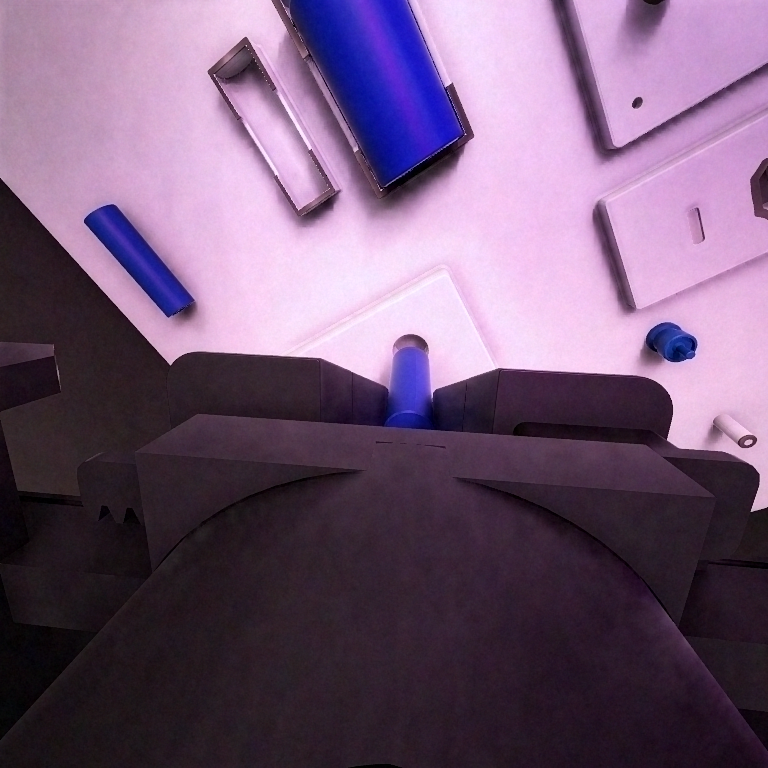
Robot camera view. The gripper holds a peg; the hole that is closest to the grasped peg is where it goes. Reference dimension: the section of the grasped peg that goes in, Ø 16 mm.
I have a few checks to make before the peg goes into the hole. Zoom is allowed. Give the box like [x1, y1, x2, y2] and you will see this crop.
[330, 280, 500, 450]
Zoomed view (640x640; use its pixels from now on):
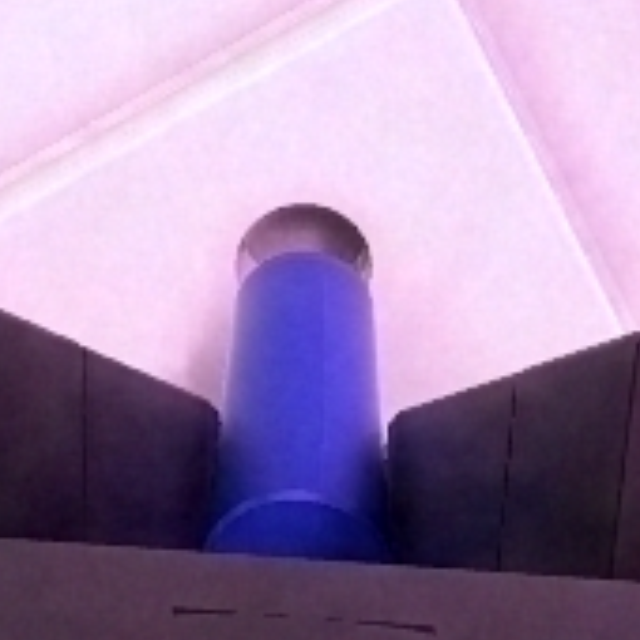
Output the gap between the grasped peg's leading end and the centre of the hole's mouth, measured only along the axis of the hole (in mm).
17 mm
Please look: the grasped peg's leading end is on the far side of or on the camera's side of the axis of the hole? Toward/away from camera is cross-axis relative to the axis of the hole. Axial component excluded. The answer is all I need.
camera's side
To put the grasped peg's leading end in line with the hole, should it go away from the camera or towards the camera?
away
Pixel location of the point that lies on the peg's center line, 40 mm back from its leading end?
(296, 512)
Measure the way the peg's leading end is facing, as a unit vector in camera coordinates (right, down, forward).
[0.07, -0.49, 0.87]
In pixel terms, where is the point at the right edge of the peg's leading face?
(374, 315)
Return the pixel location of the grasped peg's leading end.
(303, 313)
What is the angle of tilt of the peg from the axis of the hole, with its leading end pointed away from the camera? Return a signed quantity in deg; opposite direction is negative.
-1
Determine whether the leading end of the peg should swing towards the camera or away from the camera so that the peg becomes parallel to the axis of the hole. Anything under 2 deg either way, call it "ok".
ok
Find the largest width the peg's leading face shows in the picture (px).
141 px
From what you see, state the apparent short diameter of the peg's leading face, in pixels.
125 px
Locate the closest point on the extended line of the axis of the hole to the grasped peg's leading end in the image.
(301, 328)
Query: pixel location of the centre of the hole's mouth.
(303, 268)
